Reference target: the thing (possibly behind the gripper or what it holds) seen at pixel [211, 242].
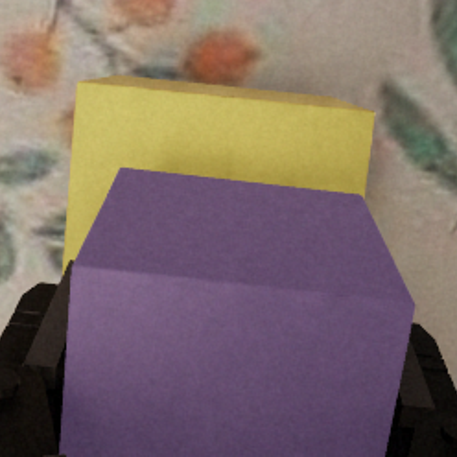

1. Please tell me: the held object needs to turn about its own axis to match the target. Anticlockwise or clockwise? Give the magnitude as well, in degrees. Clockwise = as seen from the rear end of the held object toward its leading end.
1° anticlockwise
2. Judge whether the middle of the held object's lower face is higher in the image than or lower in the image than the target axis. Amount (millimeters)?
5.9 mm lower
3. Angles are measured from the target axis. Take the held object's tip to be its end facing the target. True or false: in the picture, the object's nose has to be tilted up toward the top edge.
False
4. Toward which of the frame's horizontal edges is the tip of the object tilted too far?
Toward the top edge
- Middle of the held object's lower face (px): (227, 291)
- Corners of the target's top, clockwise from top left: (75, 79), (377, 110), (340, 396), (53, 368)
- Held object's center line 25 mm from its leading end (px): (226, 351)
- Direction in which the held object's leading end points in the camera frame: [0.02, -0.28, 0.96]
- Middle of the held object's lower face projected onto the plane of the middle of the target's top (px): (226, 266)
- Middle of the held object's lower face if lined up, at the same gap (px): (210, 264)
